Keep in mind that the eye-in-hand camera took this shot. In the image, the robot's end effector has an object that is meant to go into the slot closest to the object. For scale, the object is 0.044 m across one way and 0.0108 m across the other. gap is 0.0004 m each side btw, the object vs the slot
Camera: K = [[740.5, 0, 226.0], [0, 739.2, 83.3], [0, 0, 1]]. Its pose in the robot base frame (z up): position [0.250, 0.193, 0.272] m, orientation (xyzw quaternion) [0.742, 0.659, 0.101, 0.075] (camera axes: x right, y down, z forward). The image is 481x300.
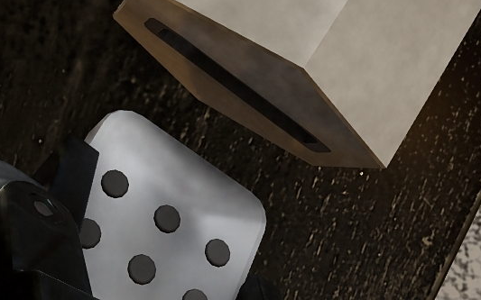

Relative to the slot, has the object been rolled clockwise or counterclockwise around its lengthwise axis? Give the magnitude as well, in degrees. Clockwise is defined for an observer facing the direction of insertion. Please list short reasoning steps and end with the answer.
Across its leading end, its midline runs from [120, 110] to [256, 205]
Matched to the slot, that would run from [119, 111] to [257, 205]
So it's rolled about 1° clockwise
So: 1° clockwise
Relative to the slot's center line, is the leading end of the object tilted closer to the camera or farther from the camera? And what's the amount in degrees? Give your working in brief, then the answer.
If it were straight, the object would be seen about 82° from end-on
It's seen about 59° from end-on
Its rear end leans 82 - 59 = 23° closer to the camera, so its leading end points farther from the camera
So: 23° farther
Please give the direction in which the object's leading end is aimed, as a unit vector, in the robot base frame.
[-0.49, 0.46, -0.74]
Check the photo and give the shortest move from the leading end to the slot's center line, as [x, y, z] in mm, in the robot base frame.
[0.9, -0.2, -1.7]
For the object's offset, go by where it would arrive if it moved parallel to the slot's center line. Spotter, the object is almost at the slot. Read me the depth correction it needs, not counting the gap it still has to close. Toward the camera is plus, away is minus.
-1.9 mm
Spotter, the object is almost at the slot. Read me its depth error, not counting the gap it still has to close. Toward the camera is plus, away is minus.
+1.9 mm
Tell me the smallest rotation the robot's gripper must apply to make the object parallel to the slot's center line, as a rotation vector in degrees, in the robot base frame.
[17, 17, -1]
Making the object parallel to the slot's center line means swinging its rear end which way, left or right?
Left
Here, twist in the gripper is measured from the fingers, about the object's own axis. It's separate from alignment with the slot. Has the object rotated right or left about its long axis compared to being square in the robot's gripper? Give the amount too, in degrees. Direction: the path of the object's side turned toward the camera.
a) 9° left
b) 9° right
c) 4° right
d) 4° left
d
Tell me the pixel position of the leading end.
[190, 159]
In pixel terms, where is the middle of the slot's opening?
[238, 88]
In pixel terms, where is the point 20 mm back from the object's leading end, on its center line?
[152, 233]
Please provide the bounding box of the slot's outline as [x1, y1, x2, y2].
[157, 29, 316, 143]
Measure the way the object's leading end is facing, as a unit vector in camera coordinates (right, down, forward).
[0.36, -0.71, 0.61]
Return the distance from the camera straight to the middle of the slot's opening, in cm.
17.3 cm
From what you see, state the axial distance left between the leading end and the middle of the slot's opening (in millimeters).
20.4
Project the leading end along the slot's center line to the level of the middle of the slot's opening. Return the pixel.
[239, 86]
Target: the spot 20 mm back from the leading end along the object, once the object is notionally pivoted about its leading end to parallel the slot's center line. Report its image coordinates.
[138, 235]
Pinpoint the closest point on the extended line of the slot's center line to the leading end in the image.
[189, 160]
